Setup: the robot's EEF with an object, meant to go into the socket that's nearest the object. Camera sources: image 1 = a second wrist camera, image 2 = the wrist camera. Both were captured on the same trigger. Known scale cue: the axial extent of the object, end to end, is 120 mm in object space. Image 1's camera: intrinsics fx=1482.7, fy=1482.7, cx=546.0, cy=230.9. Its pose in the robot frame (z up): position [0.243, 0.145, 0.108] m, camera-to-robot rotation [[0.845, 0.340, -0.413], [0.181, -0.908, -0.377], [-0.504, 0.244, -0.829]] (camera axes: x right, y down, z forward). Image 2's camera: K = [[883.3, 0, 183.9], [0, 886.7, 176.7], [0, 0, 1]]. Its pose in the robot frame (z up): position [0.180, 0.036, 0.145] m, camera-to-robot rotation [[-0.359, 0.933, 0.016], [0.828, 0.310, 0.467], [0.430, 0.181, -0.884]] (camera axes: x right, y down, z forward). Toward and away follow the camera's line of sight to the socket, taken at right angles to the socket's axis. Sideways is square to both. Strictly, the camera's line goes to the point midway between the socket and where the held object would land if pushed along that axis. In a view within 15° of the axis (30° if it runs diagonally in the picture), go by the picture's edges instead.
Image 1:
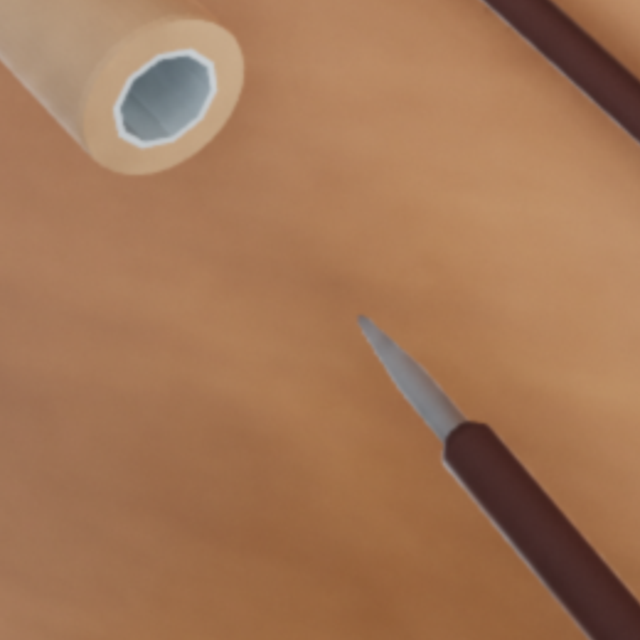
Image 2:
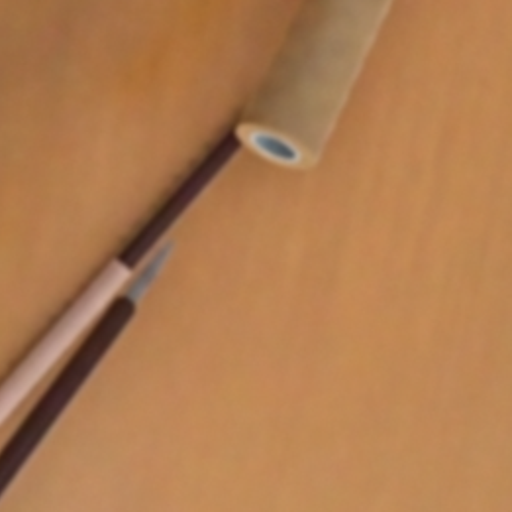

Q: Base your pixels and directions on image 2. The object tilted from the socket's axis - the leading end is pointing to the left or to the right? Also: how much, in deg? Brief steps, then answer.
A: Leading end at (174, 239)
30 mm back along its center line: (47, 410)
If it were straight, that would be at (78, 430)
The difference has a component of 36.5 px to the left
At about 7.25 px/mm, that's 36.5 / 7.25 = 5.0 mm
Its rear end leans asin(5.0 / 30) = 10° that way, so its leading end points to the right
Final answer: 10° right
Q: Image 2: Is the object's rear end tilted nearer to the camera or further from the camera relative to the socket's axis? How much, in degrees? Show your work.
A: If it were straight, the object would be seen about 78° from end-on
It's seen about 77° from end-on
Its rear end leans 78 - 77 = 1° nearer to the camera, so its leading end points further from the camera
Final answer: 1° nearer
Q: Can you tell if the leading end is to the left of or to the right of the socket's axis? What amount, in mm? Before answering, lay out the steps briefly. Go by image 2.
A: Leading end at (174, 239), socket at (274, 147)
Gap along the axis ≈ 19.3 mm
Pushed straight in, it lands at (229, 128)
Its miss has a component of 48.9 px to the left
Scale that way ≈ 6.58 px/mm
Offset = 48.9 / 6.58 = 7.4 mm
Final answer: 7.4 mm left
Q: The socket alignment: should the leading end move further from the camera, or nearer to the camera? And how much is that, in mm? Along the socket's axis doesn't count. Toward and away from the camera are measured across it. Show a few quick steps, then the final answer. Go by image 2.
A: Image 2: leading end at (174, 239), socket at (274, 147)
Image 1: leading end at (358, 315), socket at (166, 99)
Let g be the gap along the axis, d the offset away from image 2's camera, and s the offset to the right in image 2
s ≈ -7.4 mm
In image 2 it looks 18.5 mm out along the axis: 0.94 g + 0.34 d + 0.01 s = 18.5
In image 1 it looks 1.3 mm across the axis (down is positive): -0.94 d - 0.33 s = 1.3
Solving: g = 19.3 mm, d = 1.2 mm
Final answer: 1.2 mm nearer
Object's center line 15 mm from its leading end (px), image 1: (494, 477)
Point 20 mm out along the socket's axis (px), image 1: (334, 265)
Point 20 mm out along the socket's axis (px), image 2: (218, 264)
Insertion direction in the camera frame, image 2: [0.44, -0.86, 0.27]
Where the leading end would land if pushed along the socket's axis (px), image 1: (202, 159)
